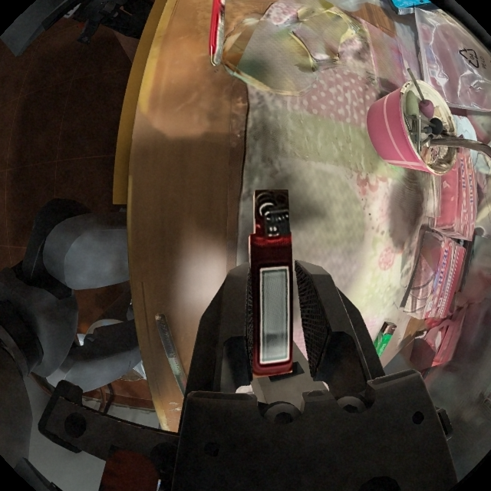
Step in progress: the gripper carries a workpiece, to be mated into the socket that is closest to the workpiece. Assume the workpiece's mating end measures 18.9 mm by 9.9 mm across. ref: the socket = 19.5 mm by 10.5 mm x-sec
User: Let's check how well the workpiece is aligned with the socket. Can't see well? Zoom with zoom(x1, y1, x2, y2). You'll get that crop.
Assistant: zoom(140, 210, 410, 480)
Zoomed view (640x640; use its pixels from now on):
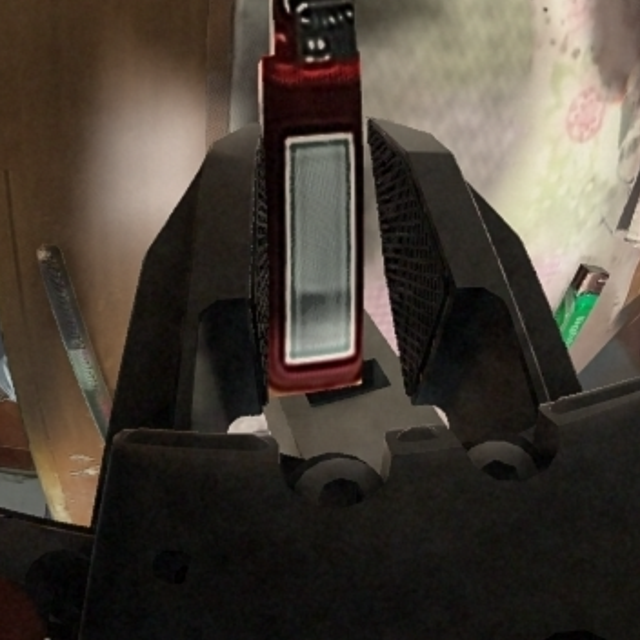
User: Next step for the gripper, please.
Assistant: Tilt the workpiece's back end 20° to the near side, pivoting on its leading end. Twist it 7° counterclockwise, as seen from its back end. Move the workpiece 7.2 mm right and 11.2 mm to the far side. Then push it straight in.
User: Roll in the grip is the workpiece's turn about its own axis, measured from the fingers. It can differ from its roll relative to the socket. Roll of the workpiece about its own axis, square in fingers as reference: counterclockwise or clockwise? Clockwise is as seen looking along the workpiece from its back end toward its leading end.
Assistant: counterclockwise
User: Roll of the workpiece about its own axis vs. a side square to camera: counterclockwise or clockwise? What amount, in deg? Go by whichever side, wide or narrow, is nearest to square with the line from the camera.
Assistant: 10° counterclockwise
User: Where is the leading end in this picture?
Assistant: [311, 385]
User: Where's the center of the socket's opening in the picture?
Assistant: [344, 382]
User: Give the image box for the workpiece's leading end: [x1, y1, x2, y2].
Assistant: [263, 371, 362, 399]
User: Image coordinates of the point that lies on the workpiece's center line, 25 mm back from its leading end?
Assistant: [310, 271]
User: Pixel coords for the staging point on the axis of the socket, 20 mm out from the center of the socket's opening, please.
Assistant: [346, 318]
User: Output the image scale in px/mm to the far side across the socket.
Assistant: 3.0
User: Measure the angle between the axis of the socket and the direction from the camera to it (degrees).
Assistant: 44
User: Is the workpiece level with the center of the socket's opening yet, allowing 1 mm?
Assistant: no
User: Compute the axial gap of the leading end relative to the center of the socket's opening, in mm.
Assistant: 10.9
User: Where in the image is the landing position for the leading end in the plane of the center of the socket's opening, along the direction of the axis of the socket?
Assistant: [312, 418]
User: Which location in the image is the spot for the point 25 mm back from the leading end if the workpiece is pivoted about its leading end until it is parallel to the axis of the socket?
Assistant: [308, 290]
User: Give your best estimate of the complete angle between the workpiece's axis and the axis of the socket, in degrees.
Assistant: 20
